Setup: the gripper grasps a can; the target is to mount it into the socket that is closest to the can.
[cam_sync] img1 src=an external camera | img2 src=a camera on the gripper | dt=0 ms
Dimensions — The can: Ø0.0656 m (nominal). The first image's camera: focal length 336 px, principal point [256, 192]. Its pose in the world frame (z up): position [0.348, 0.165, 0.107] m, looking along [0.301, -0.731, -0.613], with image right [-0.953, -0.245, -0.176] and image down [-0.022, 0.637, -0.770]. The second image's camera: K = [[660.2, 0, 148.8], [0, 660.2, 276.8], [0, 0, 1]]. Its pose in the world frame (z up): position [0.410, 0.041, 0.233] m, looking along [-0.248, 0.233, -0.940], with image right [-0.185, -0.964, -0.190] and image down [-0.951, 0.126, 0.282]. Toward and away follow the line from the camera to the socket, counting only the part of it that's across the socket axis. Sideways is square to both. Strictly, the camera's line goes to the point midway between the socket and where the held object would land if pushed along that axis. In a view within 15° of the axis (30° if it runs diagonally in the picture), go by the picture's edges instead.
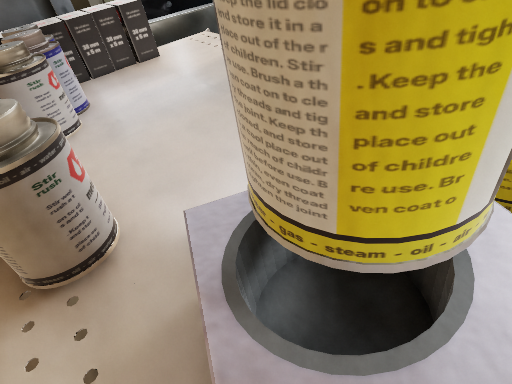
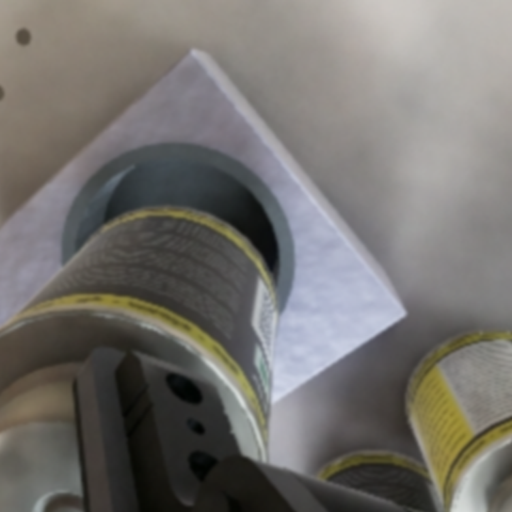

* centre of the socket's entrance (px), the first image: [336, 251]
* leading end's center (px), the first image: [359, 179]
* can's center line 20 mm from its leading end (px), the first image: [364, 118]
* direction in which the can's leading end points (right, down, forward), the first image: [0.13, 0.75, 0.64]
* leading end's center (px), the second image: [170, 309]
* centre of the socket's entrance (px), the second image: [174, 262]
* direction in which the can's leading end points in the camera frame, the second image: [0.21, -0.33, 0.92]
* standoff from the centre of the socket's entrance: 2.99 cm
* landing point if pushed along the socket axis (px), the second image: [184, 281]
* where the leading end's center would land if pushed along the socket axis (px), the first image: [358, 248]

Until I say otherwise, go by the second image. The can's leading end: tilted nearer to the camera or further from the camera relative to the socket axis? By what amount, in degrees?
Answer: 3° nearer

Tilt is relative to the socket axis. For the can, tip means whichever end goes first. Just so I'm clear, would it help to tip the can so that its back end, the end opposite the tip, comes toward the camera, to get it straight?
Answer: Yes

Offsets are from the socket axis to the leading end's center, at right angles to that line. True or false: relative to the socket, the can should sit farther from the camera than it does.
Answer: False

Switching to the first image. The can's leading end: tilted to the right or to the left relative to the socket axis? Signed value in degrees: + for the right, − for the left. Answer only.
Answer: -3

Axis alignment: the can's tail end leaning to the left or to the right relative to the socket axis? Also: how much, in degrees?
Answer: 3° right
